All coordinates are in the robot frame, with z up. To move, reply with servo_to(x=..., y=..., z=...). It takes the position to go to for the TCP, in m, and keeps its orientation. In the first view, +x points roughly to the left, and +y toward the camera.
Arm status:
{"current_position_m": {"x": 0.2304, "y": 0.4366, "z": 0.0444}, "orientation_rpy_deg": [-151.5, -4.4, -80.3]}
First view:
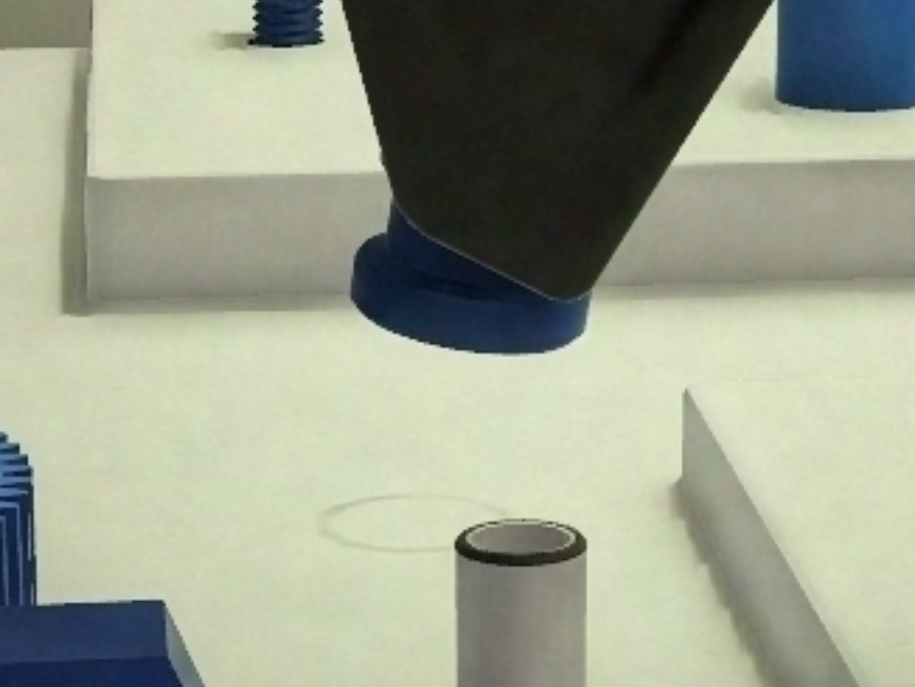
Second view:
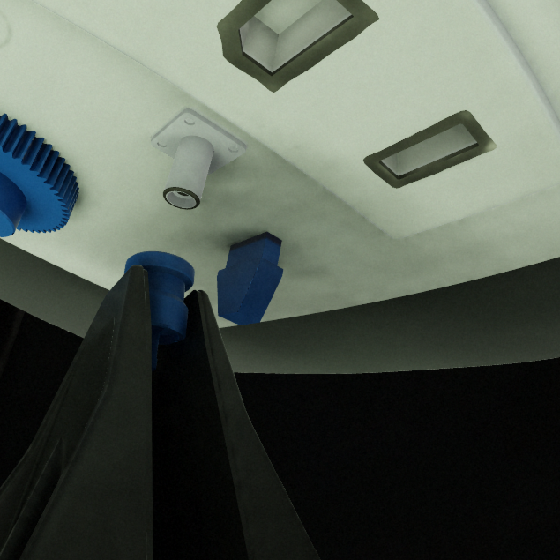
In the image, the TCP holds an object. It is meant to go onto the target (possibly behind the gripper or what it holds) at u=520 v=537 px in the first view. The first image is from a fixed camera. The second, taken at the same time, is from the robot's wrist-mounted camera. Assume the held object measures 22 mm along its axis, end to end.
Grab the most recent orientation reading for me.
[-151.5, -4.4, -80.3]
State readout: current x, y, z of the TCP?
{"x": 0.2304, "y": 0.4366, "z": 0.0444}
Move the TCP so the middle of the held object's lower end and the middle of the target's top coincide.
servo_to(x=0.2273, y=0.4344, z=0.0296)
